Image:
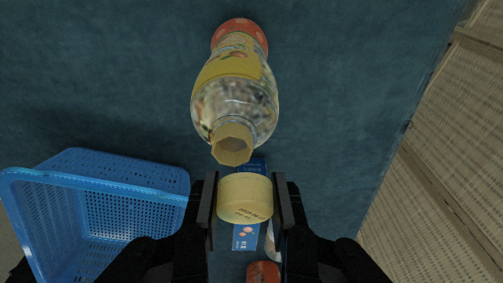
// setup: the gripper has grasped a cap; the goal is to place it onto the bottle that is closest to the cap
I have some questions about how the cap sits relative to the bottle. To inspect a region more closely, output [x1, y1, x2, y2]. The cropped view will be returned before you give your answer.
[200, 110, 320, 230]
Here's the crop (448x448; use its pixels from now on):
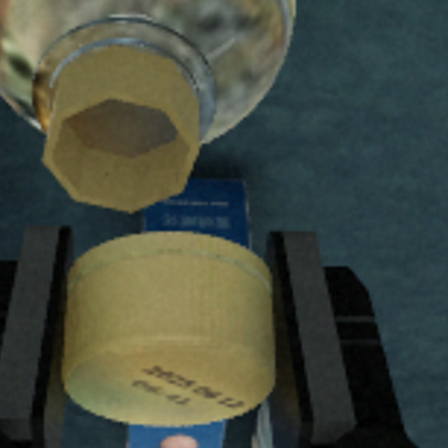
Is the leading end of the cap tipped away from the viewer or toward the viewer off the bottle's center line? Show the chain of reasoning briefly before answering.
If it were straight, the cap would be seen about 47° from end-on
It's seen about 62° from end-on
Its tail end leans 62 - 47 = 15° away from the viewer, so its leading end points toward the viewer
Final answer: Toward
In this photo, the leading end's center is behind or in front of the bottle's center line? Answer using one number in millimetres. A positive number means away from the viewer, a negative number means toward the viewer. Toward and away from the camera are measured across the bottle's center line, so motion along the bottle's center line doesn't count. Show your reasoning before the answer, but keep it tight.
Leading end at (169, 283), bottle at (120, 154)
Gap along the axis ≈ 19.1 mm
Pushed straight on, it lands at (170, 198)
Its miss has a component of 41.9 px away from the viewer
Scale that way ≈ 4.62 px/mm
Offset = 41.9 / 4.62 = 9.1 mm
Final answer: 9.1
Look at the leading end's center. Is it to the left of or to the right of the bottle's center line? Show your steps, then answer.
Leading end at (169, 283), bottle at (120, 154)
Gap along the axis ≈ 19.1 mm
Pushed straight on, it lands at (170, 198)
Its miss has a component of 51.2 px to the right
Scale that way ≈ 6.11 px/mm
Offset = 51.2 / 6.11 = 8.4 mm
Final answer: Right
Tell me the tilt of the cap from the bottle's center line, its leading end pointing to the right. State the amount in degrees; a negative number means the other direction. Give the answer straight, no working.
-1
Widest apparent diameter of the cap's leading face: 204 px
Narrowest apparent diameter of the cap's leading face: 97 px
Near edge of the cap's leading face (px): (174, 230)
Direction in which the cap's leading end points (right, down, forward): [-0.01, -0.79, 0.62]
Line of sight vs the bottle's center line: 40°
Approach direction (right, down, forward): [-0.02, -0.60, 0.80]
